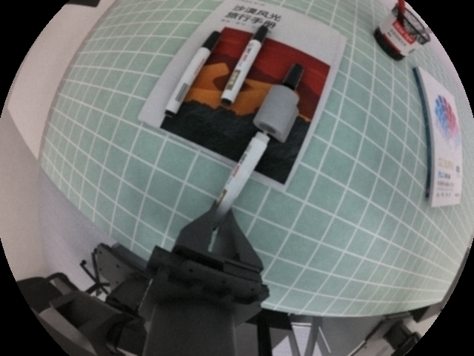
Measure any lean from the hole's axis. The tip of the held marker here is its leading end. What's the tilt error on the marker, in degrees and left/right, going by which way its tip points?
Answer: 3° right
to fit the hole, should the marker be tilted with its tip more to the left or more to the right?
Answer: left
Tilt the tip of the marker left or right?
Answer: Left
